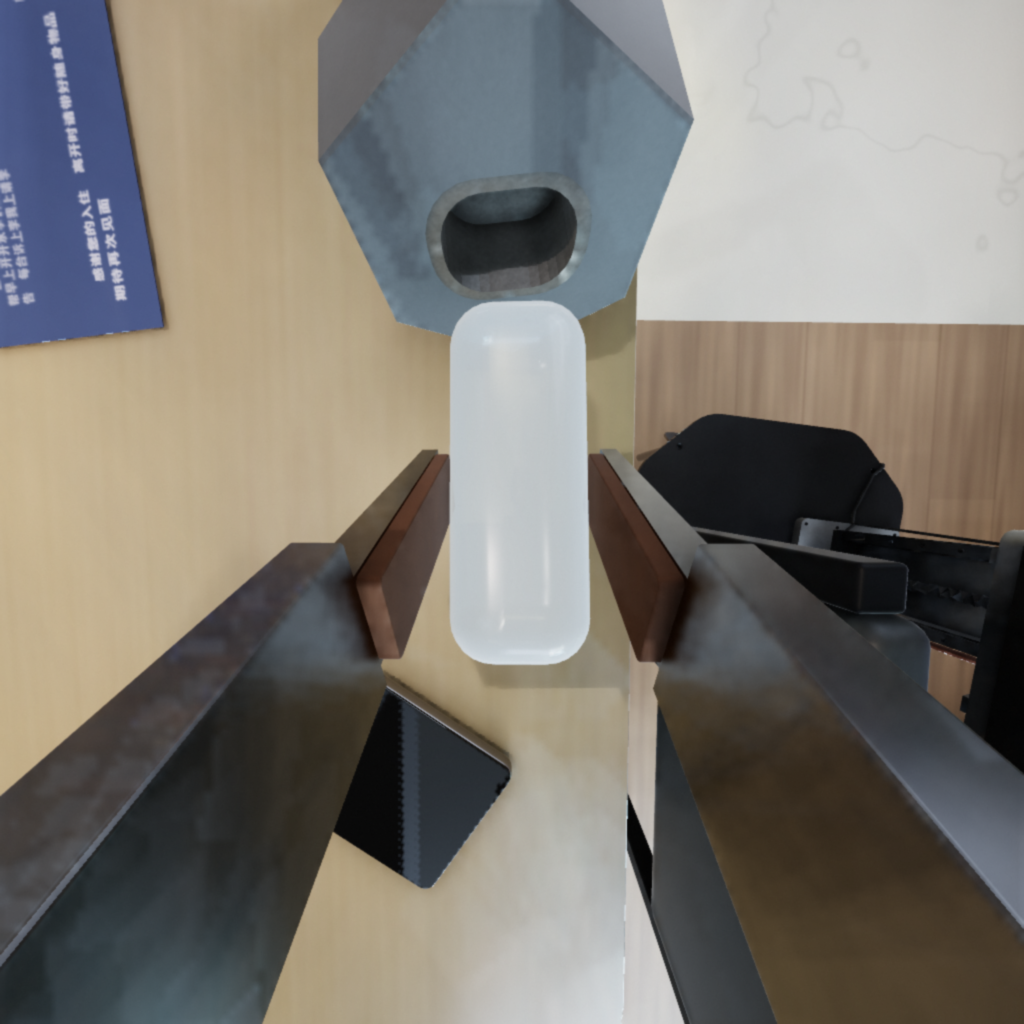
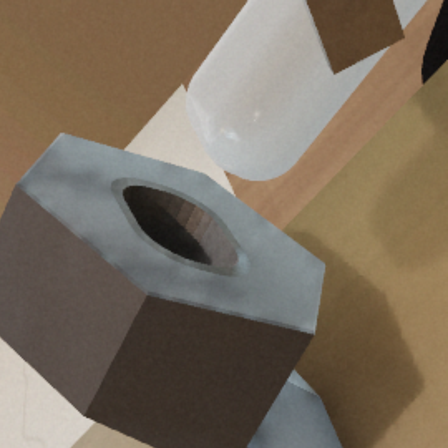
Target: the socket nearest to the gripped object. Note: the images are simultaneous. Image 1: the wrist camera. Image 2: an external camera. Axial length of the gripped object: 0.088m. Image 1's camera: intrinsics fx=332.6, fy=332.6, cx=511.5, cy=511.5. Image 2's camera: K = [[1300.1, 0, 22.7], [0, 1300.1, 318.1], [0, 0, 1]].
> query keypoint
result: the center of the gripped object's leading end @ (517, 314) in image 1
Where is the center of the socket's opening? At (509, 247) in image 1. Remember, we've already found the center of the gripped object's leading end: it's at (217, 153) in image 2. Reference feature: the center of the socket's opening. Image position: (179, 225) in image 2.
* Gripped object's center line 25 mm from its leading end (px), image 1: (518, 409)
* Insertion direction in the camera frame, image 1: [-0.11, -0.98, 0.18]
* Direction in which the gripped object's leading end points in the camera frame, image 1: [-0.01, -1.00, 0.04]
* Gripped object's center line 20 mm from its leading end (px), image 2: (268, 87)
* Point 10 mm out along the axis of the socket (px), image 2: (197, 190)
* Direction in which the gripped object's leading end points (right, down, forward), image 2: [-0.52, 0.71, 0.48]
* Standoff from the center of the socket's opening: 21 mm
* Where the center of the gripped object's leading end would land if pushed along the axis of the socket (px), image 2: (180, 225)
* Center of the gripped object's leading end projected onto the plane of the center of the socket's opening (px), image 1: (508, 247)
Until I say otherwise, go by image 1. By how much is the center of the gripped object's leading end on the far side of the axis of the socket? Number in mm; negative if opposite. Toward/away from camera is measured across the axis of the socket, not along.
0
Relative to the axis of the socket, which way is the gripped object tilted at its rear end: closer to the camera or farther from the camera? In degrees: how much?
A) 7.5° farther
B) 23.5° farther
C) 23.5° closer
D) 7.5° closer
A
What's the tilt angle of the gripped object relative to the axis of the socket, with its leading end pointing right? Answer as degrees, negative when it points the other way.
6.4
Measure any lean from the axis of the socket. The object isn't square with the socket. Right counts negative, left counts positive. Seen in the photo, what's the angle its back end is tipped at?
6.4°
